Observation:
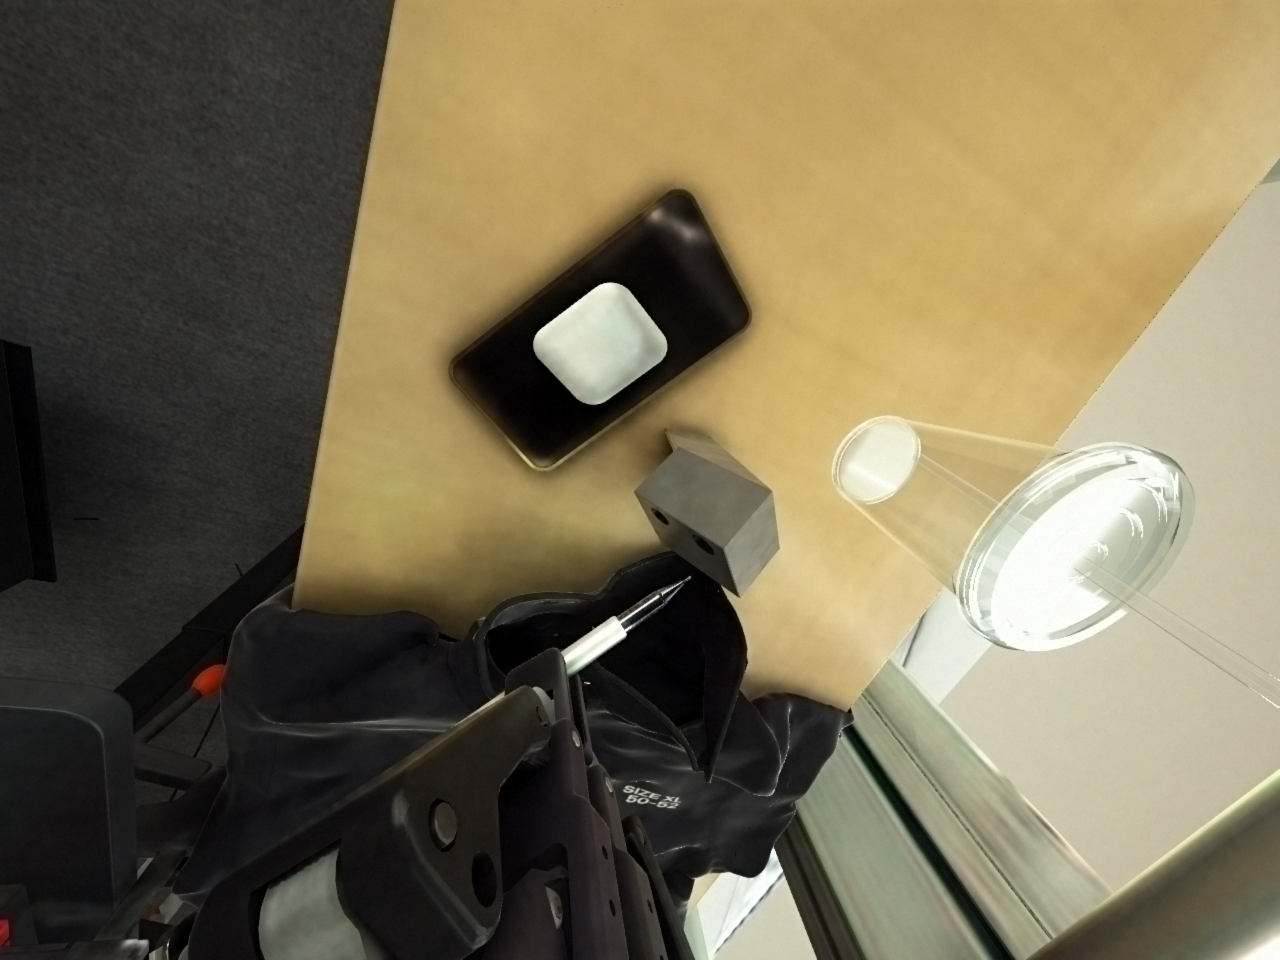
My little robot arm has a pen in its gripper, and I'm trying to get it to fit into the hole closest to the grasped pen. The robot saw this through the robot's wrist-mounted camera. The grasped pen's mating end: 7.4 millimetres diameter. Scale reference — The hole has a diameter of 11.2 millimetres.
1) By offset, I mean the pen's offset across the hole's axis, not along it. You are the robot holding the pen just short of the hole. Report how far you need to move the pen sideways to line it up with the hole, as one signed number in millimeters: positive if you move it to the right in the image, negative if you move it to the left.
-4.8 mm
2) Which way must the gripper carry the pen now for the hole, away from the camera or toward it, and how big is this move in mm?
Away from the camera, 5.2 mm.
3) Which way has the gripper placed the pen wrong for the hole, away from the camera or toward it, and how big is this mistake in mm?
Toward the camera, 5.2 mm.
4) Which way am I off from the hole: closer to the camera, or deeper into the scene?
Closer to the camera.
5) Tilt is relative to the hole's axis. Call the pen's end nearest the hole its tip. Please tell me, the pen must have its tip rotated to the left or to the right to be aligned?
To the left.
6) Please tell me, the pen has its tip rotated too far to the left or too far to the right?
Too far to the right.
